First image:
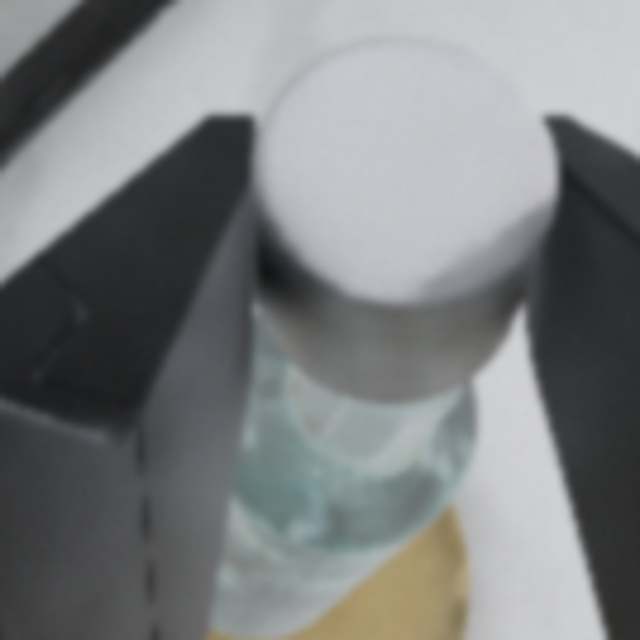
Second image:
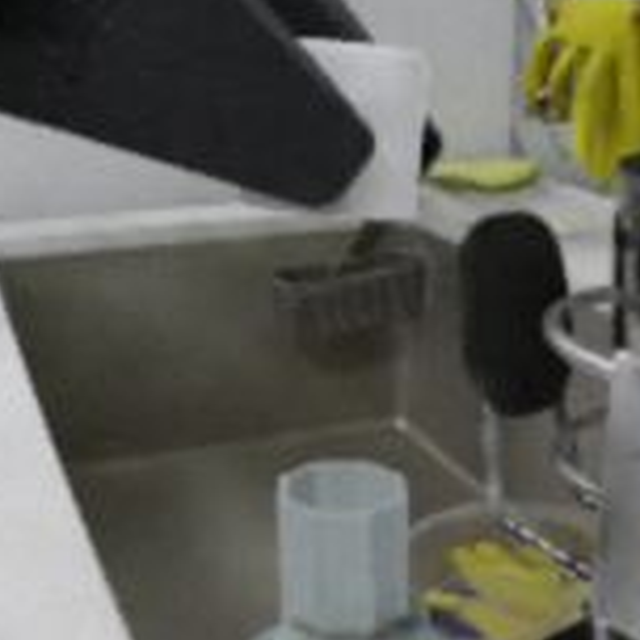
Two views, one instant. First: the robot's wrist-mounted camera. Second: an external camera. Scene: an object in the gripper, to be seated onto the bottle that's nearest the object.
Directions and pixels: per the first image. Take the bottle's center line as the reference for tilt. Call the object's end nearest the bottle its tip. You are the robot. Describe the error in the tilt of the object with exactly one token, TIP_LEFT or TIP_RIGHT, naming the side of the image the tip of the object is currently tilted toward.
TIP_RIGHT

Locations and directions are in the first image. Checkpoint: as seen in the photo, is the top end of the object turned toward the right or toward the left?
left

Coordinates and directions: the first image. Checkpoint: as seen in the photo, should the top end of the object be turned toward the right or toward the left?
right

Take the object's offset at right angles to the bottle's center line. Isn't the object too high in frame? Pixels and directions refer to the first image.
No

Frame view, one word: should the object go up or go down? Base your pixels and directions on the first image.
up

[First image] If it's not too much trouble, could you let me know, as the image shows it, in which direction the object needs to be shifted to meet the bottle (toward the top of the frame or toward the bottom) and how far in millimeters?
Toward the top of the frame, 5.7 mm

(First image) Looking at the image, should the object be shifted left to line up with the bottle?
No
